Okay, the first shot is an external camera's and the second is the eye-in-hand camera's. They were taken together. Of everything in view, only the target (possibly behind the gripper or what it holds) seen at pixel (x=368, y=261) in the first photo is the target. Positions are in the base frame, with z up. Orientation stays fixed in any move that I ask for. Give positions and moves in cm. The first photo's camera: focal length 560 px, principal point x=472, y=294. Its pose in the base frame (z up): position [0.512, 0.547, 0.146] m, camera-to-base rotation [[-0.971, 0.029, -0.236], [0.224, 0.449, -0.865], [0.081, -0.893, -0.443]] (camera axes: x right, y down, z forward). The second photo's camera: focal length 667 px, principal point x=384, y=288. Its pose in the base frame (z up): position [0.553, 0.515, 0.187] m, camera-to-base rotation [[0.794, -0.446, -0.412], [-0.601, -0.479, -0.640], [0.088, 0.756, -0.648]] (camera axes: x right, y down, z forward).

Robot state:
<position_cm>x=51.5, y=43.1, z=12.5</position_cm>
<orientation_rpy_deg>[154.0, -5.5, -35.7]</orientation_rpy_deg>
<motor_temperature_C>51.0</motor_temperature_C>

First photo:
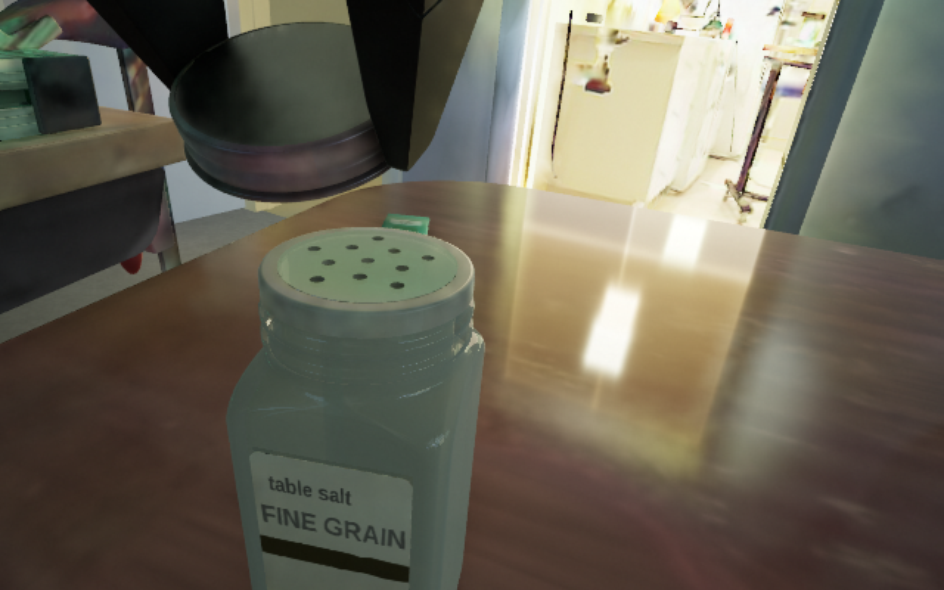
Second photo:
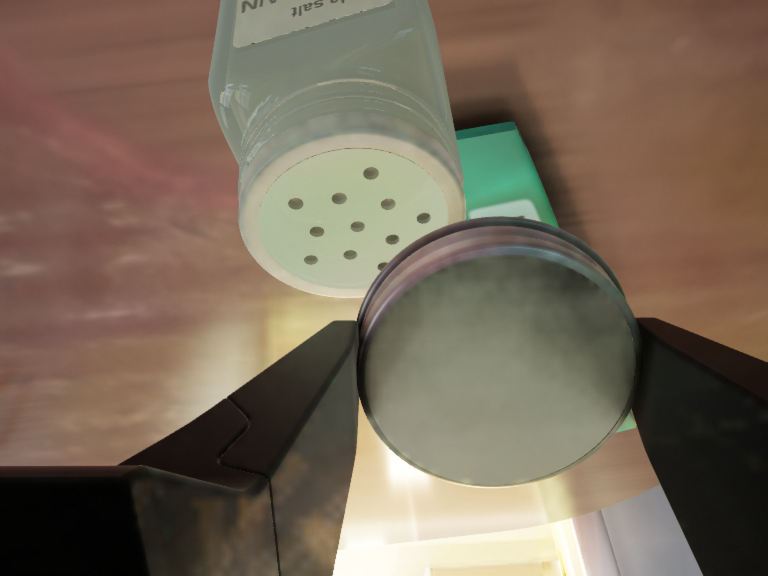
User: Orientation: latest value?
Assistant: [154.0, -5.5, -35.7]
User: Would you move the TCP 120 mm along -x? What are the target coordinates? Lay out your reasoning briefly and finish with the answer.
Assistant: Now at x=51.5, y=43.1, z=12.5
Move by x=-12.0, y=0.0, z=0.0
x: 51.5 - 12.0 = 39.5
y: 43.1 + 0.0 = 43.1
z: 12.5 + 0.0 = 12.5
=> x=39.5, y=43.1, z=12.5
